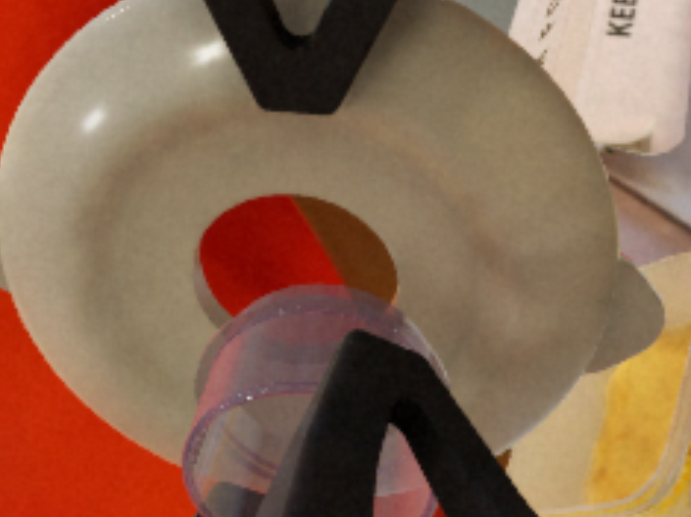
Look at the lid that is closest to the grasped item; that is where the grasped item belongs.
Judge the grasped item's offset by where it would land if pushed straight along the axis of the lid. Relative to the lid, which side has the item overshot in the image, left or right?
Right
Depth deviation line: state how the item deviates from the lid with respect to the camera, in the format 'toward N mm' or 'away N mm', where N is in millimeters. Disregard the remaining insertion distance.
toward 4.2 mm
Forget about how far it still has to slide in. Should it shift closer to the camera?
No
